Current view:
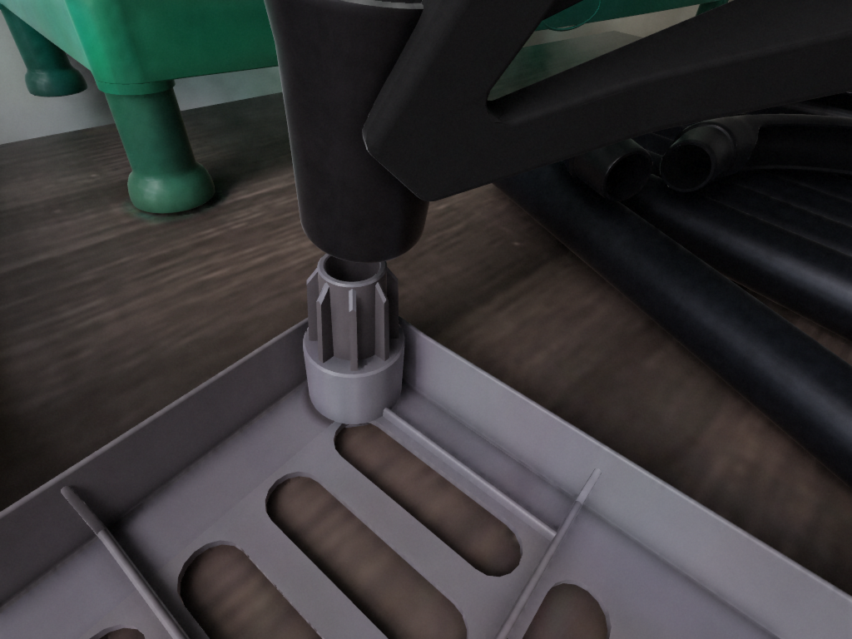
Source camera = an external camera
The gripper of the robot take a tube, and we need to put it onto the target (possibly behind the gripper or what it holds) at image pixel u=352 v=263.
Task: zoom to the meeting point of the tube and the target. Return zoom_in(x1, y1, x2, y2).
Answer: zoom_in(120, 0, 540, 420)
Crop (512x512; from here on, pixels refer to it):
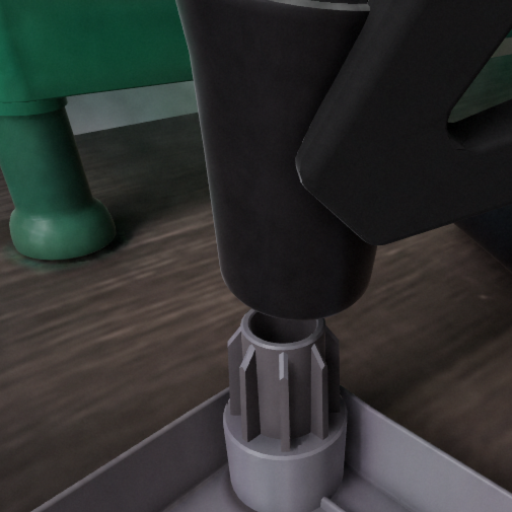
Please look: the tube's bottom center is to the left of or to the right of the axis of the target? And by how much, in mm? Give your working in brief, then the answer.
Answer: Bottom at (296, 274), target at (283, 321)
Gap along the axis ≈ 10.9 mm
Pushed straight on, it lands at (298, 330)
Its miss has a component of 14.7 px to the right
Scale that way ≈ 5.99 px/mm
Offset = 14.7 / 5.99 = 2.5 mm
Answer: Right, 2.5 mm
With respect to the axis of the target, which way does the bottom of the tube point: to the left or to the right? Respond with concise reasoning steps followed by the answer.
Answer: Bottom at (296, 274)
30 mm back along its center line: (304, 65)
If it were straight, that would be at (291, 53)
The difference has a component of 12.4 px to the right
At about 8.68 px/mm, that's 12.4 / 8.68 = 1.4 mm
Its tail end leans asin(1.4 / 30) = 3° that way, so its bottom points to the left
Answer: Left
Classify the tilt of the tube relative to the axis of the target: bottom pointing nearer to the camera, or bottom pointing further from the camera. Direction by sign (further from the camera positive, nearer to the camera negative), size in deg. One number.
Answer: 7
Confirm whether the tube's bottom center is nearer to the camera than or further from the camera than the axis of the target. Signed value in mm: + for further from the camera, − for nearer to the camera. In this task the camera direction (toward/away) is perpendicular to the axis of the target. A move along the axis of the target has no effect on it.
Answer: -2.7
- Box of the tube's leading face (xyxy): [221, 230, 369, 325]
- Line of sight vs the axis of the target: 54°
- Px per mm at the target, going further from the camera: 3.5
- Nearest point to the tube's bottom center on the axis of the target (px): (280, 265)
